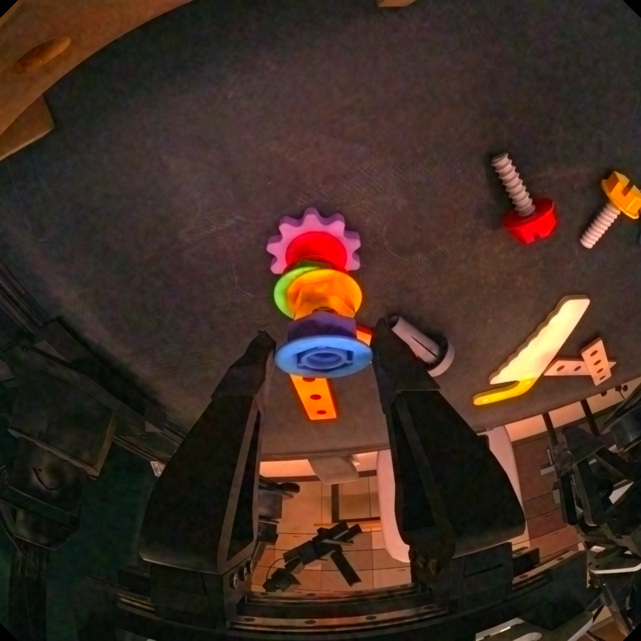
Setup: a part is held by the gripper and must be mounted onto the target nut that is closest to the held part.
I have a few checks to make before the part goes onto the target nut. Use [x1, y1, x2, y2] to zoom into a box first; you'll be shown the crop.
[230, 230, 400, 400]
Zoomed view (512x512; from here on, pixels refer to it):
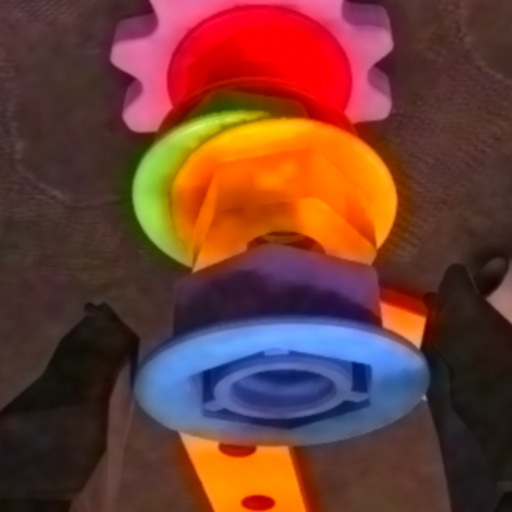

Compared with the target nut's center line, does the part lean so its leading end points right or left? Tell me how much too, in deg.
Left, 2 degrees

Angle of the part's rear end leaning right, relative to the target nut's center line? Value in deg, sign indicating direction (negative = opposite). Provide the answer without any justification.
+2

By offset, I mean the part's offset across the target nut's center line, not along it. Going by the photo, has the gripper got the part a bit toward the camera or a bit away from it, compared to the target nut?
A bit toward the camera, 10 mm.

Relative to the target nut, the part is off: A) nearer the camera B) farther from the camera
A

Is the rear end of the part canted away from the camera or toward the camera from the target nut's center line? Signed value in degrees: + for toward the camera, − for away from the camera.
-11

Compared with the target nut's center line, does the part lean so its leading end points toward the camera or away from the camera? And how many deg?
Toward, 11 degrees

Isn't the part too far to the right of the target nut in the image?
No

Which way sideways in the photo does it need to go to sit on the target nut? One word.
right

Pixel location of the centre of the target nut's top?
(283, 264)

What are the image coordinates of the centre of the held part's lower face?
(278, 301)

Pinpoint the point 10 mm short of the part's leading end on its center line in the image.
(281, 375)

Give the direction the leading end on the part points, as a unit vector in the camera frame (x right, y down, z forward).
[-0.03, -0.85, 0.52]

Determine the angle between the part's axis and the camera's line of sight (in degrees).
61 degrees

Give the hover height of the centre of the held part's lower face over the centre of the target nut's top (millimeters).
15 mm

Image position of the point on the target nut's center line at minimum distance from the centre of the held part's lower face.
(283, 349)

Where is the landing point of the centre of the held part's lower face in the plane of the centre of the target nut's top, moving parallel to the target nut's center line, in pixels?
(278, 215)
